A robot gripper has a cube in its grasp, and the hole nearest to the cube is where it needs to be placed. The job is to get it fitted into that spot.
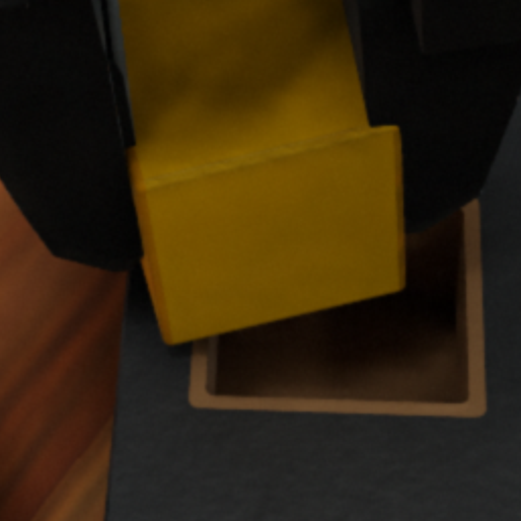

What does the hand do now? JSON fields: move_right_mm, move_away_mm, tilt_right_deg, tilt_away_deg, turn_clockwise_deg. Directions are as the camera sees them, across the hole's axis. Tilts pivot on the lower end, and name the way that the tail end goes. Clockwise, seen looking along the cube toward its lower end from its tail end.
{"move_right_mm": 9.3, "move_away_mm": -7.3, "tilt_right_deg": 3, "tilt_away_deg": 4, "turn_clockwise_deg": 16}

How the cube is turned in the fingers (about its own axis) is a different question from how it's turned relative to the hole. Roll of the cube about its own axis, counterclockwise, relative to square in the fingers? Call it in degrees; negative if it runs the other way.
7
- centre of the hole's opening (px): [337, 298]
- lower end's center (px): [256, 227]
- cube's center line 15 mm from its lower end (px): [246, 145]
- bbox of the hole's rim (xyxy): [205, 203, 471, 404]
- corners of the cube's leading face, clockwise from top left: [114, 167], [341, 111], [410, 292], [165, 351]
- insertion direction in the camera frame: [0.13, 0.67, 0.73]
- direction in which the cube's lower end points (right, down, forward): [0.20, 0.62, 0.76]
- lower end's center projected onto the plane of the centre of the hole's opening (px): [257, 249]
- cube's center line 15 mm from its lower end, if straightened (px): [254, 138]
